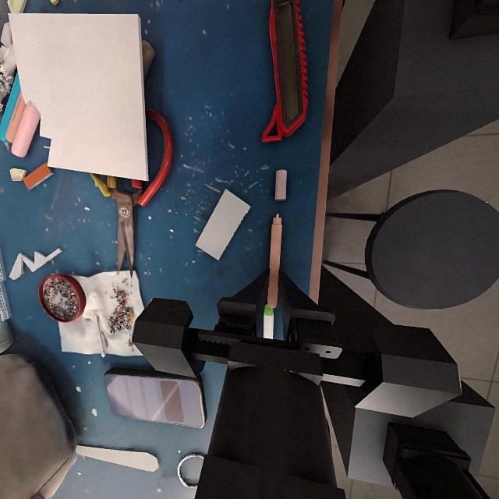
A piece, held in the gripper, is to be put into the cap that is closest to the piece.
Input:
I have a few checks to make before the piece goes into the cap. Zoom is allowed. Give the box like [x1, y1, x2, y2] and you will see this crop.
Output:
[230, 180, 330, 280]
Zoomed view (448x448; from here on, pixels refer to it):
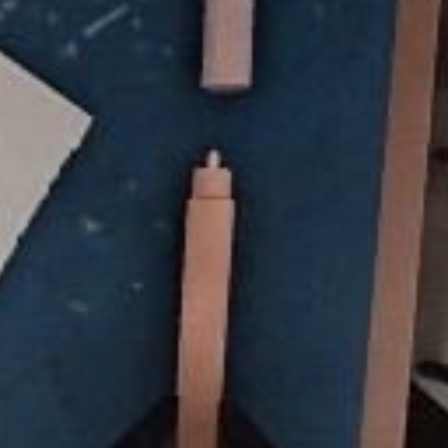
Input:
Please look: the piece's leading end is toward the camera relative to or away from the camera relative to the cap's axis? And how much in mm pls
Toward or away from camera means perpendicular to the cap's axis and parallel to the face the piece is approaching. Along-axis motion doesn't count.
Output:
Can't tell exactly from this view: probably between 14 mm toward and 8 mm away. I'd look again from closer, or from another side.
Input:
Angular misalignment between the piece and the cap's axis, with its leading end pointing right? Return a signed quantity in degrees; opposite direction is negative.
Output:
1
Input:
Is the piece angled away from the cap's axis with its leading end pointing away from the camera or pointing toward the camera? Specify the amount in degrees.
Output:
away, 7 degrees
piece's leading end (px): [213, 151]
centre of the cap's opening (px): [225, 88]
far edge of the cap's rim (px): [225, 91]
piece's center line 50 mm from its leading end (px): [201, 353]
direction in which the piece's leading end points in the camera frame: [0.05, -1.00, -0.04]
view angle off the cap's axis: 81 degrees
